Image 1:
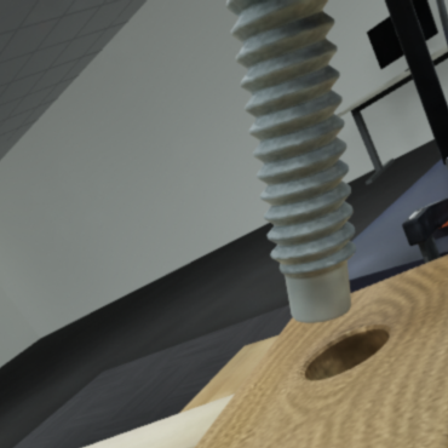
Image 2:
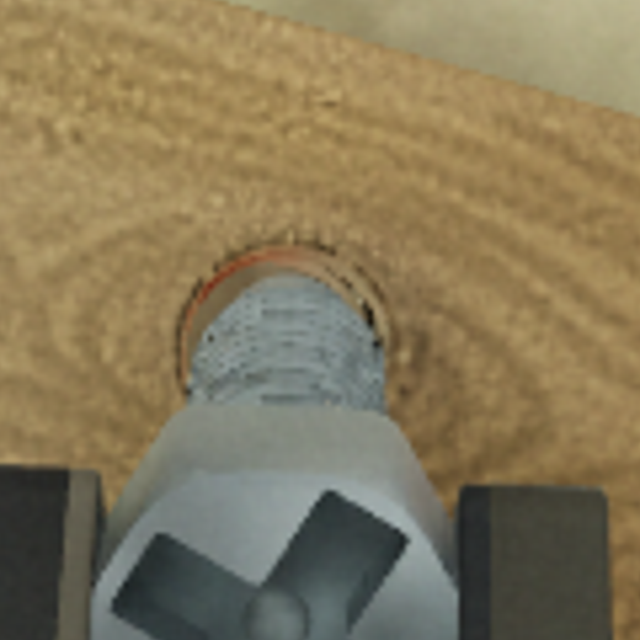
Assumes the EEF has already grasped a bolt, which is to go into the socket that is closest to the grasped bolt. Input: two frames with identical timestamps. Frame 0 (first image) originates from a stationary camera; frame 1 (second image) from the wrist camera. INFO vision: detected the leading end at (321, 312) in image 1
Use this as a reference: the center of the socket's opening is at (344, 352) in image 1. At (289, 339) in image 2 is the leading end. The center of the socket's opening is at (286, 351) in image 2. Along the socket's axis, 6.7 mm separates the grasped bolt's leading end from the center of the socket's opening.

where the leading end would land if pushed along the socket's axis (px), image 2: (287, 345)

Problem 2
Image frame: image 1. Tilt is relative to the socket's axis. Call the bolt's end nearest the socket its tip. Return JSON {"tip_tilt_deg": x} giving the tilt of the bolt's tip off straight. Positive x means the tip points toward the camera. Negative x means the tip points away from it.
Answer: {"tip_tilt_deg": -6}
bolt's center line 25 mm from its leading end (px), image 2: (284, 465)
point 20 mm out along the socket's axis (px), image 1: (278, 222)
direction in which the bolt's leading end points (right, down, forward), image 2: [0.01, -0.31, 0.95]
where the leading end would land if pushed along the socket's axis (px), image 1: (342, 352)
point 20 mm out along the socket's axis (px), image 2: (292, 332)

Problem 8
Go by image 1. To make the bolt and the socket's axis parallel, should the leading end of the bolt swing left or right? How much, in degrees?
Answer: 18 degrees right
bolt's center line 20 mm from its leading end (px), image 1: (300, 155)

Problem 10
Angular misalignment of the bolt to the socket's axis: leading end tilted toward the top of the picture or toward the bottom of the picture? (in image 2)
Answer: up

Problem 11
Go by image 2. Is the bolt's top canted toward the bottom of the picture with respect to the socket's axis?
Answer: yes
